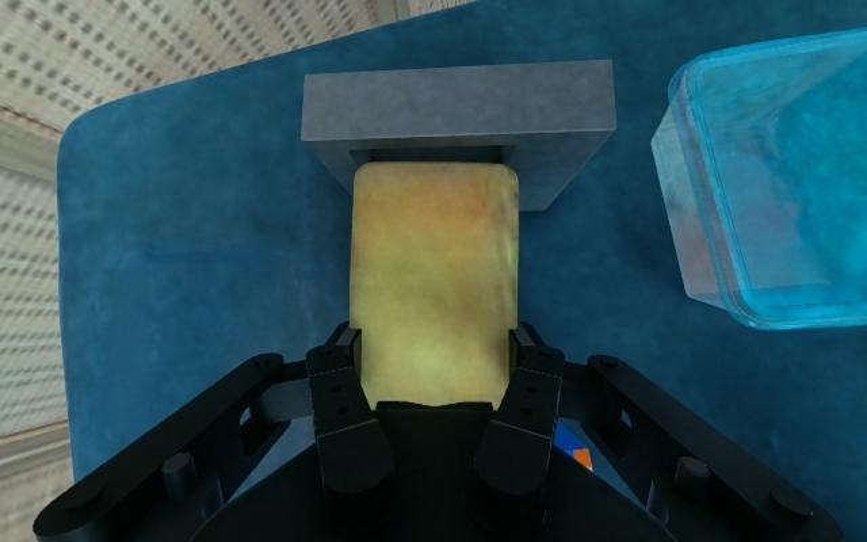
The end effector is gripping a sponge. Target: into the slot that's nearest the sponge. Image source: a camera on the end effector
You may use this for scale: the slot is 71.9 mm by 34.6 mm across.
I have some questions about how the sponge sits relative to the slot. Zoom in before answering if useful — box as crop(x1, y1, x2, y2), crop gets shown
crop(150, 102, 590, 542)
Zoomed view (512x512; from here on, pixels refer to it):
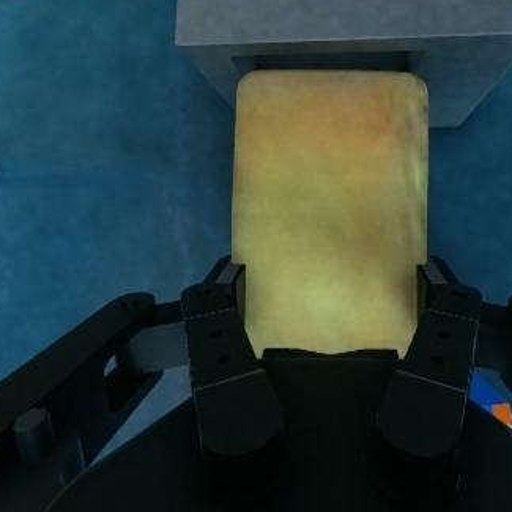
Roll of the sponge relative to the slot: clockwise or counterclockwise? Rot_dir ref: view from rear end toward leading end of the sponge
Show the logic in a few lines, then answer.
Across its leading end, its midline runs from [254, 84] to [407, 85]
Matched to the slot, that would run from [256, 86] to [407, 83]
So it's rolled about 4° clockwise
Answer: clockwise
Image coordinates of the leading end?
[330, 84]
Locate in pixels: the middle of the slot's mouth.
[328, 74]
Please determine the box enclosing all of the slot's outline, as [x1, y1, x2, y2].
[227, 49, 425, 94]
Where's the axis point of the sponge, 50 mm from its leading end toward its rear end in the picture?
[330, 208]
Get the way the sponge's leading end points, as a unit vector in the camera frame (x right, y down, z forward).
[0.01, -1.00, 0.07]
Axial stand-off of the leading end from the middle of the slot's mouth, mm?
4.4 mm
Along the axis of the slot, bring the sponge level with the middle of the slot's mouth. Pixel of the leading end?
[330, 74]
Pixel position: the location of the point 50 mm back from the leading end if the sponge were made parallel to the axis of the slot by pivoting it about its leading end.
[330, 207]
